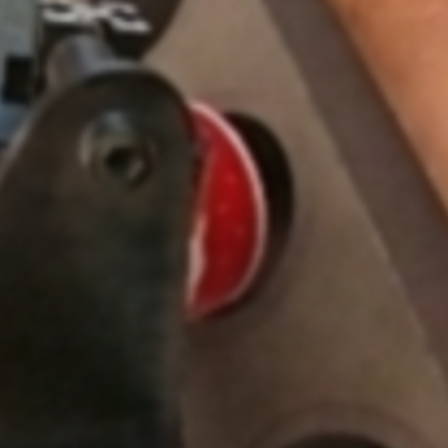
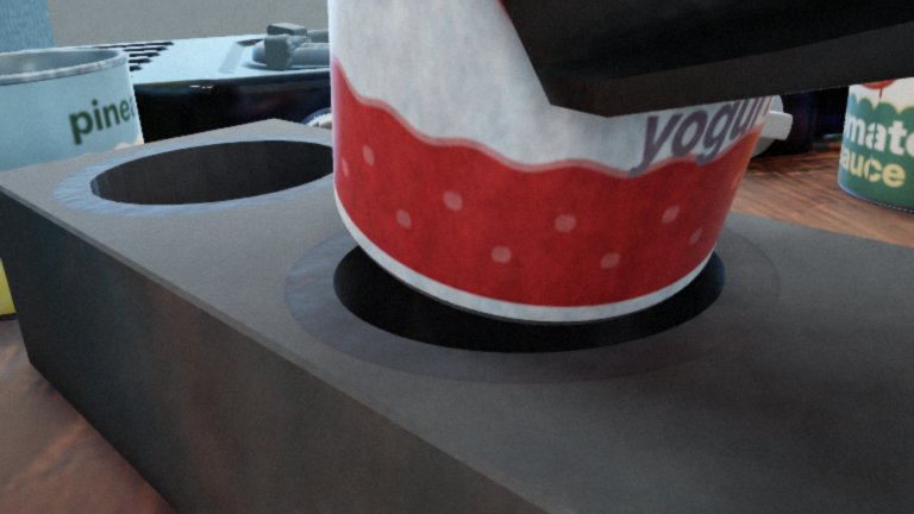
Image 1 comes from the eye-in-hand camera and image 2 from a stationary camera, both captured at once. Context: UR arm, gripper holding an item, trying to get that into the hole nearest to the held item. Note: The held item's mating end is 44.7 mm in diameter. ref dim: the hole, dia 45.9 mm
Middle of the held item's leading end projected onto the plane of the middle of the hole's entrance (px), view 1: (212, 213)
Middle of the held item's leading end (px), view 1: (184, 205)
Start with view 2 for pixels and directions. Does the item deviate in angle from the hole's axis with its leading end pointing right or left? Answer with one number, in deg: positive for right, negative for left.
-9
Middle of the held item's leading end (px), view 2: (524, 193)
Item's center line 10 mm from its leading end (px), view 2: (537, 119)
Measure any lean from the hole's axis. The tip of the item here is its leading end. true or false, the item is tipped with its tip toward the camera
false
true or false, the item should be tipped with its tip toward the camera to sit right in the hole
true
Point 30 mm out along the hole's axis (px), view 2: (520, 1)
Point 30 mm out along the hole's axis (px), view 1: (101, 186)
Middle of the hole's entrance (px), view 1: (211, 215)
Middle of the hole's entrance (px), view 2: (524, 262)
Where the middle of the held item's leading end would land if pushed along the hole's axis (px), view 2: (525, 260)
